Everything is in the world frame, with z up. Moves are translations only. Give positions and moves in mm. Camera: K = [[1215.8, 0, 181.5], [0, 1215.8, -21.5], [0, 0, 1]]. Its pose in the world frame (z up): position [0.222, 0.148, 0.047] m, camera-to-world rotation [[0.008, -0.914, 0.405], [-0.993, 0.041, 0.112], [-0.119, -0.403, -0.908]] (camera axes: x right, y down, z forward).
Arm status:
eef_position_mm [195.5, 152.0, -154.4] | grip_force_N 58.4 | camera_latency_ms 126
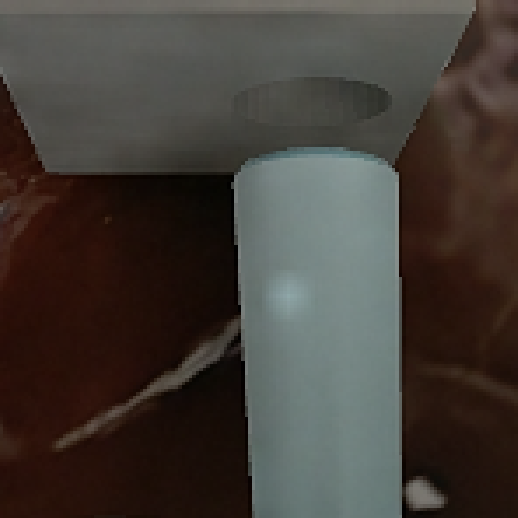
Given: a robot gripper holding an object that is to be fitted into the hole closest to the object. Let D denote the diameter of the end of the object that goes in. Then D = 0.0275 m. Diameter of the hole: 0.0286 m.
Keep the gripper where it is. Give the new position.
[195.5, 152.0, -154.4]
